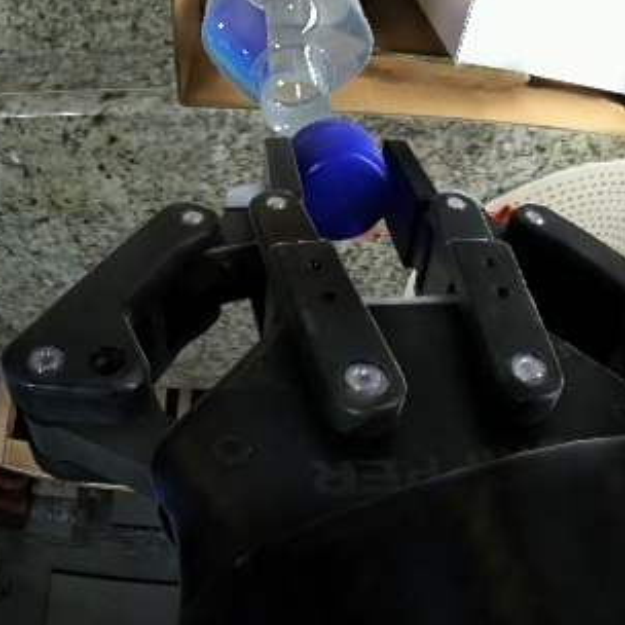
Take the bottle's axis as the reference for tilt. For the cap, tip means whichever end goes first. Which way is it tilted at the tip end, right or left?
left

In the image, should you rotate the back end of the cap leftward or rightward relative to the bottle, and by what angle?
Leftward, 4°

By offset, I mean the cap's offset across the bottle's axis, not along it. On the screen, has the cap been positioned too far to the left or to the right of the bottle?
It has been positioned too far to the right.

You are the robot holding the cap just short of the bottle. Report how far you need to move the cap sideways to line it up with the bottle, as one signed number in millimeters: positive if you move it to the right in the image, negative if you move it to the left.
-8.6 mm

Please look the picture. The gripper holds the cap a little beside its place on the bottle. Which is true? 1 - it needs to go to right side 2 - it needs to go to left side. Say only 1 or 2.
2

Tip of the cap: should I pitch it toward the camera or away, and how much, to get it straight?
Toward, 12°

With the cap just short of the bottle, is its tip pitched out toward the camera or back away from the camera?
Back away from the camera

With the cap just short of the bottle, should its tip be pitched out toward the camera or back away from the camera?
Out toward the camera
